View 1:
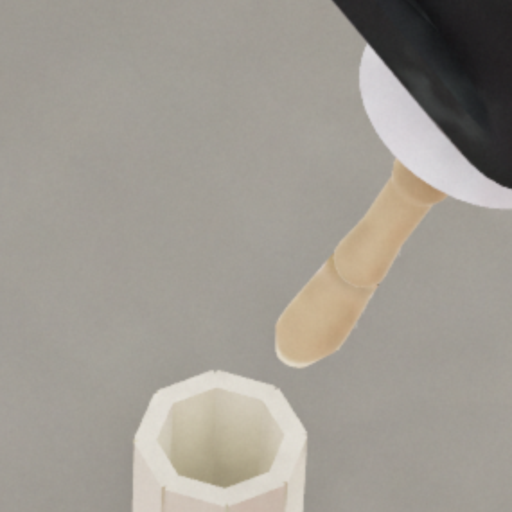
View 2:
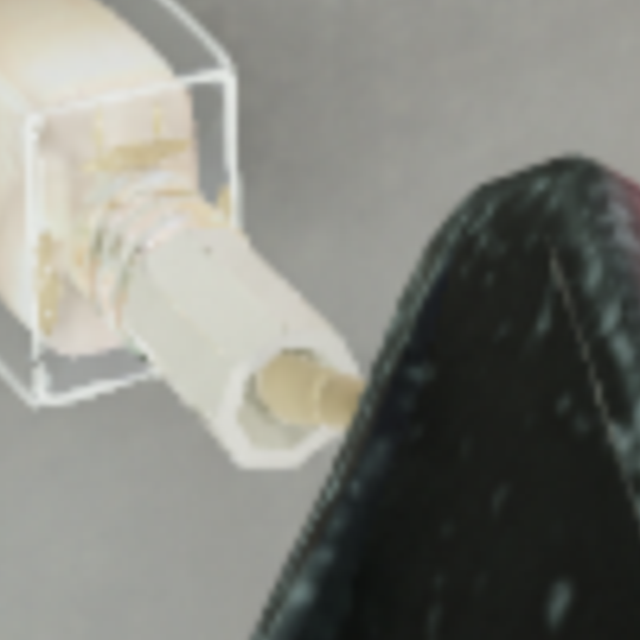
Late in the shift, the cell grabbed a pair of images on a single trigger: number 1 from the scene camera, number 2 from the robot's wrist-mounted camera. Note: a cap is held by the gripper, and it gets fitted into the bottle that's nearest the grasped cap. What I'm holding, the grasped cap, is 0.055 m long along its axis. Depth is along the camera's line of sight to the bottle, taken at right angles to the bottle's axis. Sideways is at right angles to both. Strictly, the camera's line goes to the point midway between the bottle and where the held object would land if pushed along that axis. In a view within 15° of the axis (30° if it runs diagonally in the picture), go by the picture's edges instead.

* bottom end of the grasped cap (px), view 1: (292, 355)
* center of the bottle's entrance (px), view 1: (220, 437)
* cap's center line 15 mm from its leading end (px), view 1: (388, 223)
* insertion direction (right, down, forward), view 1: [0.00, 0.63, 0.77]
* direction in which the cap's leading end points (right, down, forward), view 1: [-0.37, 0.56, 0.74]
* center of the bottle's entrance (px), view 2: (289, 399)
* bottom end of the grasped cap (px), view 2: (268, 382)
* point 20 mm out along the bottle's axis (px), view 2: (434, 553)
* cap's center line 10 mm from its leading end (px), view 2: (338, 400)
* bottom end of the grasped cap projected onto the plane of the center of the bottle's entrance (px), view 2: (241, 354)
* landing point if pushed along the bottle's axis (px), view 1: (290, 394)
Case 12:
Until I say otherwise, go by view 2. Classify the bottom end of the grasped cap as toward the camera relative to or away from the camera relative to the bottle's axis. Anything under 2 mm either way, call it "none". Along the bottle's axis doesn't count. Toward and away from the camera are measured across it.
toward
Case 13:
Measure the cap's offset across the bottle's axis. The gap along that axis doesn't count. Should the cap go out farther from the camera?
Yes
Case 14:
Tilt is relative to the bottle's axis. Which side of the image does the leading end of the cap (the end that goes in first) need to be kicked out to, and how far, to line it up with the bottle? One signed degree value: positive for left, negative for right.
-13.9°
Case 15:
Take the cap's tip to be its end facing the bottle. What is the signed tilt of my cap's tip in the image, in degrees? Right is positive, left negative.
-13.9°
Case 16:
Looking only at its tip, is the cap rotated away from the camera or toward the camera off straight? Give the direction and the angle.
Away from the camera, 16.7°
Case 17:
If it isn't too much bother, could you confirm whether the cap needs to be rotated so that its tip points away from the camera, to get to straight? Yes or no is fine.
No
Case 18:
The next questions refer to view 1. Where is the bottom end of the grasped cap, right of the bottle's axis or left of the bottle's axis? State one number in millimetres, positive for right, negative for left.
4
